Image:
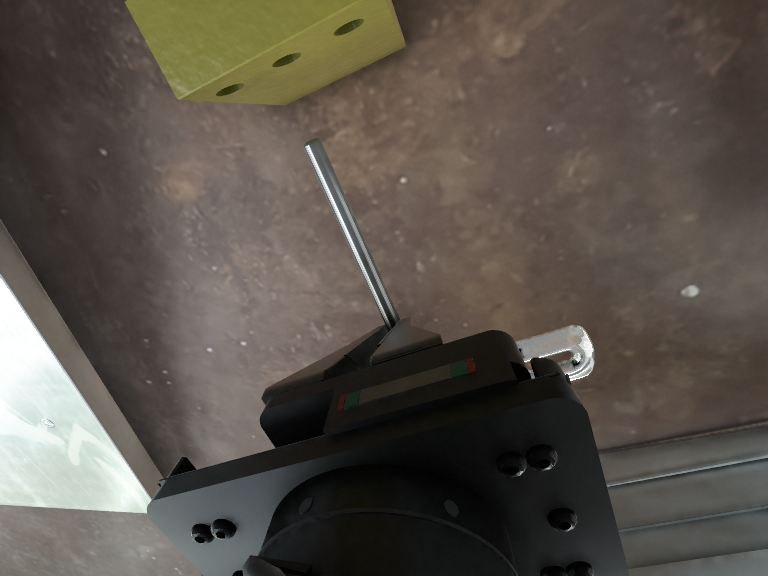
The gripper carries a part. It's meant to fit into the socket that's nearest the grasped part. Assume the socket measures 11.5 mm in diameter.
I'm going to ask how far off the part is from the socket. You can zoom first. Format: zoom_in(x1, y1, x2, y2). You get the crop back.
zoom_in(140, 20, 370, 250)
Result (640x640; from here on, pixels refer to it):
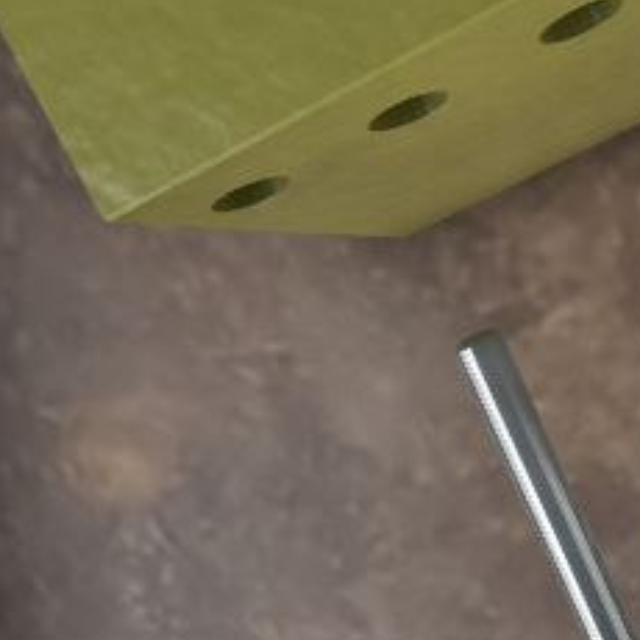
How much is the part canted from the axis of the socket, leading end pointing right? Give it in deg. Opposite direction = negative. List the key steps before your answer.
Leading end at (474, 334)
30 mm back along its center line: (565, 535)
If it were straight, that would be at (563, 537)
The difference has a component of 2.5 px right
At about 6.76 px/mm, that's 2.5 / 6.76 = 0.4 mm
Its tail end leans asin(0.4 / 30) = 1° that way, so its leading end points left
=> -1
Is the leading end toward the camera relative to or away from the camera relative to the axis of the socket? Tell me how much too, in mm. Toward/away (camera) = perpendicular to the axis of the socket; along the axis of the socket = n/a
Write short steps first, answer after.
Leading end at (474, 334), socket at (408, 111)
Gap along the axis ≈ 28.0 mm
Pushed straight in, it lands at (379, 118)
Its miss has a component of 5.2 px toward the camera
Scale that way ≈ 2.07 px/mm
Offset = 5.2 / 2.07 = 2.5 mm
=> Toward, 2.5 mm
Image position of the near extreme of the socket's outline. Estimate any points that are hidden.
(404, 100)
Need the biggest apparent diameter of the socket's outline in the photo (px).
88 px
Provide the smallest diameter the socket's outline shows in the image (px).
23 px
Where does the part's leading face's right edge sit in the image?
(499, 323)
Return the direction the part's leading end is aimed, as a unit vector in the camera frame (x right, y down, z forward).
[-0.38, -0.86, -0.35]
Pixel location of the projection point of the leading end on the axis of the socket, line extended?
(500, 325)
